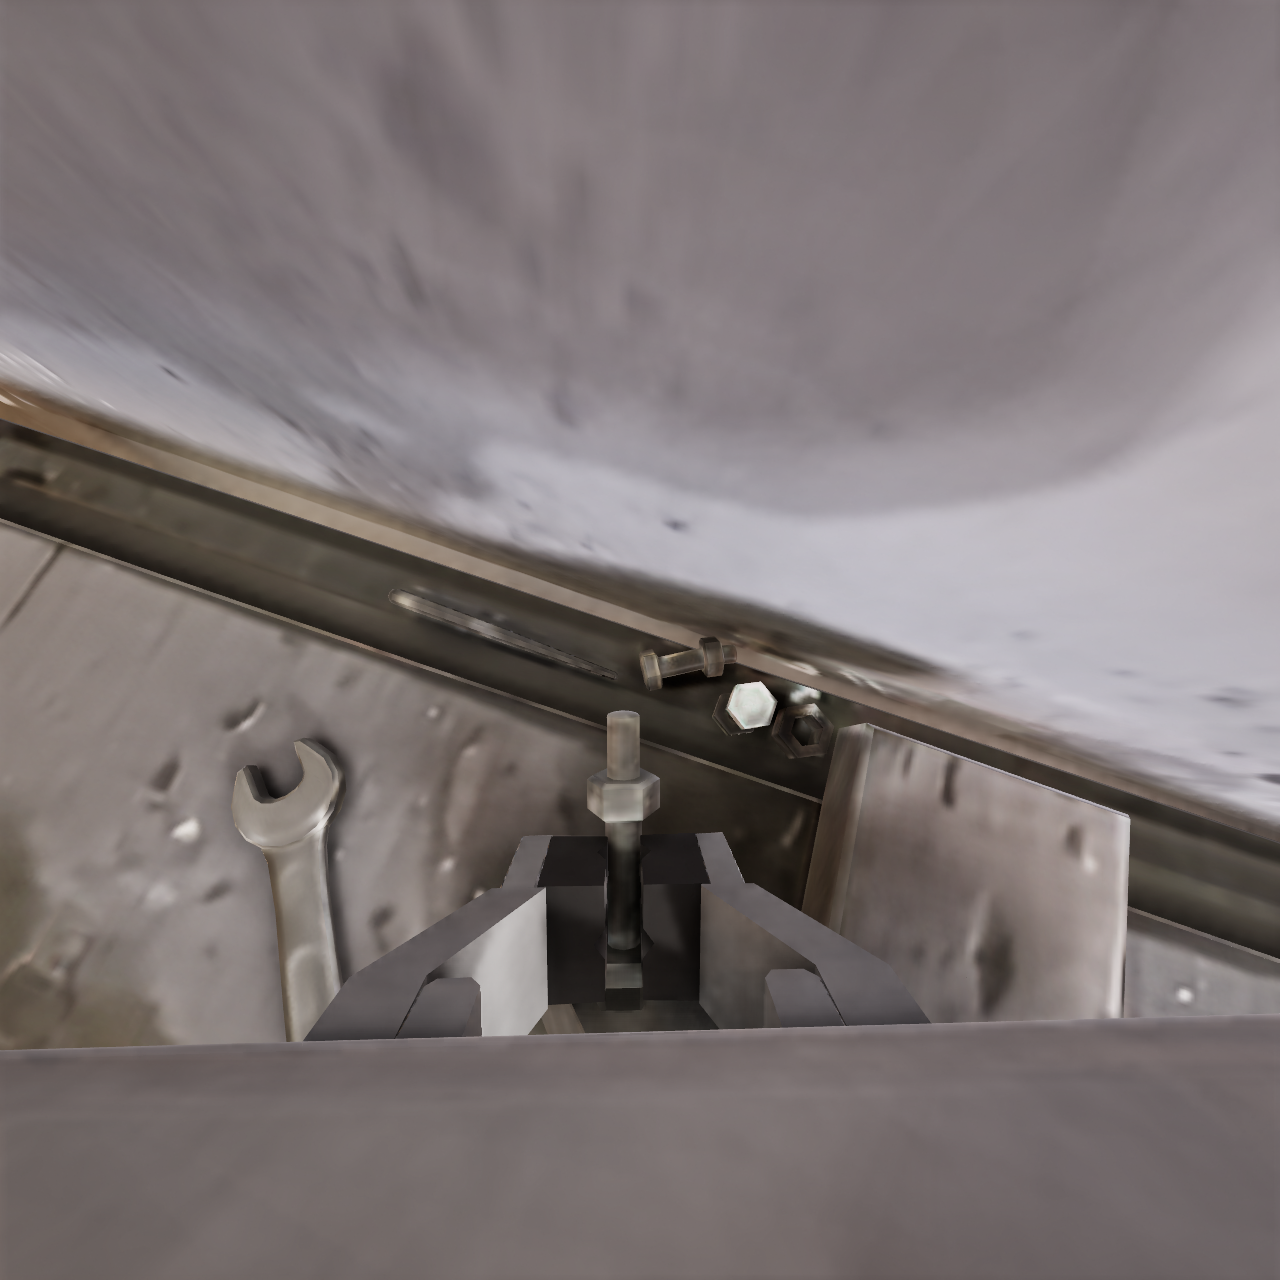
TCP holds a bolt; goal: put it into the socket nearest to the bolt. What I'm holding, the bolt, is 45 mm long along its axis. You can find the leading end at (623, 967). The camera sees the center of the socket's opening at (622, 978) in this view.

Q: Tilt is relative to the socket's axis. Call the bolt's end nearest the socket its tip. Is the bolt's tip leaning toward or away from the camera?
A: It's leaning toward the camera.
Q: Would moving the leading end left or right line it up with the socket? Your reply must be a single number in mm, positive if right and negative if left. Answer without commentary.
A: -0.3
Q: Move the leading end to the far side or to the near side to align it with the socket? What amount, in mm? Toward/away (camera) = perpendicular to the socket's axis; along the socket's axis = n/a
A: 0.2 mm to the far side
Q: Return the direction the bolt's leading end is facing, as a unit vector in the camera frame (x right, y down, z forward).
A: [0.00, 1.00, 0.03]
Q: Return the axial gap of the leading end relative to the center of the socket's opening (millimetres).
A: 2.6
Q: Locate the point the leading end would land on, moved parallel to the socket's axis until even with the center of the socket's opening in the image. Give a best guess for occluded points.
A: (623, 979)
